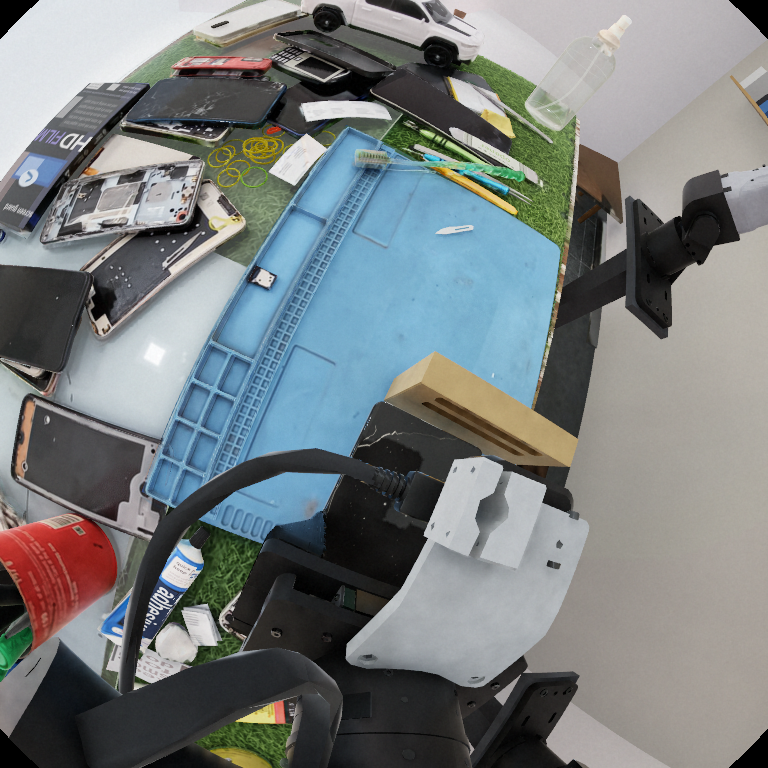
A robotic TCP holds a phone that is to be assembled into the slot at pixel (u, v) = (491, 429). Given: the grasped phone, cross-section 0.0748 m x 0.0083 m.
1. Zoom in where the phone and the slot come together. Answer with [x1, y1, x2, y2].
[210, 260, 610, 660]
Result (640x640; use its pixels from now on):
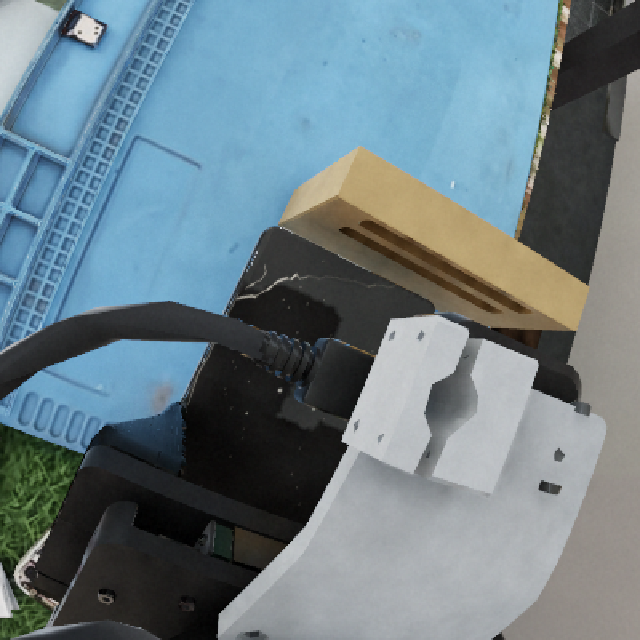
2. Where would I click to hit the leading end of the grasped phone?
(356,264)
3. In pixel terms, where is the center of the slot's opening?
(451,270)
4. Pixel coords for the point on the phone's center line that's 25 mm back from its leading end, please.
(328,325)
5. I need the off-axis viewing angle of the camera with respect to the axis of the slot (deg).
75
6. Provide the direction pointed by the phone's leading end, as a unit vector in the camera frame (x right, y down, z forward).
[0.43, -0.89, 0.18]
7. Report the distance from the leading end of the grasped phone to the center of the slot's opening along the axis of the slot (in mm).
10
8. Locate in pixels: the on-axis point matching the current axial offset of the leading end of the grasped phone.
(441,296)
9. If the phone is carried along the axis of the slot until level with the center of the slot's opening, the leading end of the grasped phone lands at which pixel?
(366,240)
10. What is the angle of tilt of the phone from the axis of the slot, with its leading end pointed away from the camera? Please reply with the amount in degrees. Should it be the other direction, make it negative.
-4
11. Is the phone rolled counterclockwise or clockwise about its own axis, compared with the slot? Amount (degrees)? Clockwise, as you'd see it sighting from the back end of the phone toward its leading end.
2° counterclockwise
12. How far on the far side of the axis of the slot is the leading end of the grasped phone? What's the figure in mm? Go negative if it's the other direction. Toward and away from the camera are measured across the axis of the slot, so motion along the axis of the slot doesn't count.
7
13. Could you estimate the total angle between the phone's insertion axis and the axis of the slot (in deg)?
4
